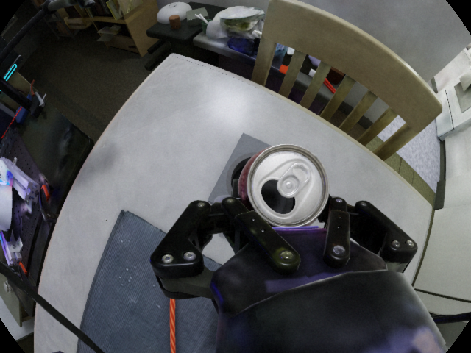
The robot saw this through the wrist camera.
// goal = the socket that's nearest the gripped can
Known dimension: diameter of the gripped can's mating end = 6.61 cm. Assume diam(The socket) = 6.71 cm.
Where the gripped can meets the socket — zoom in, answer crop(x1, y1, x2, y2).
crop(200, 140, 350, 290)
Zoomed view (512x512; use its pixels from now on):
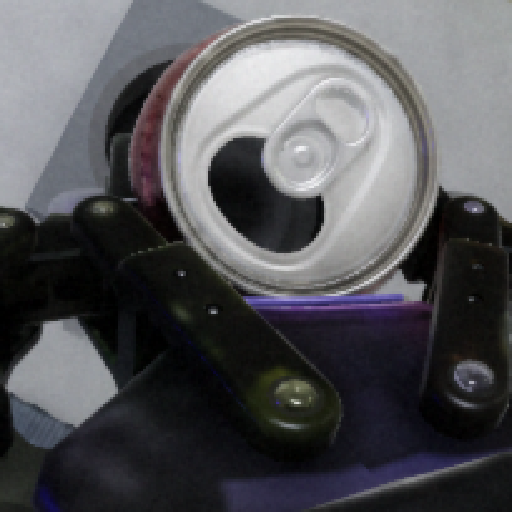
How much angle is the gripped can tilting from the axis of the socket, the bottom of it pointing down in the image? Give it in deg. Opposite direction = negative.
-2
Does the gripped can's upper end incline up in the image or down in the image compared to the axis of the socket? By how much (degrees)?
2° down
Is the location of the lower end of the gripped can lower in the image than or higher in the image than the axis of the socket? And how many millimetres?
24.9 mm lower
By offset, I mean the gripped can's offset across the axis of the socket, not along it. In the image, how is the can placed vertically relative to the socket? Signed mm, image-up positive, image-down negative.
-24.9 mm
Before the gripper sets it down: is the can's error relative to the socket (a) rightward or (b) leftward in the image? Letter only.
a
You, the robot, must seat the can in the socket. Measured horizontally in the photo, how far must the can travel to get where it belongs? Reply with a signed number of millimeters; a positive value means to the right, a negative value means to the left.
-11.3 mm
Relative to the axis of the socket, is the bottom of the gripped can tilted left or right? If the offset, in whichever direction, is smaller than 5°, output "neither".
neither
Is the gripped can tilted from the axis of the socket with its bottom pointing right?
Yes
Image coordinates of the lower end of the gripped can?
(227, 206)
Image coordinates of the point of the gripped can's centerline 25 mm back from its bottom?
(236, 200)
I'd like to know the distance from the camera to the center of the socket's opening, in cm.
24.4 cm
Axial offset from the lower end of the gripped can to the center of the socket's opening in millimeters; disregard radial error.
Can't tell exactly when looking along the axis: about 0 to 13 mm. A side view would help.
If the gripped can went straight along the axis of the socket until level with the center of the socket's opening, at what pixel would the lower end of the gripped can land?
(225, 207)
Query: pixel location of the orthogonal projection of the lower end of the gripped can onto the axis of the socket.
(195, 140)
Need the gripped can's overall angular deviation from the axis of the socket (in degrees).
4
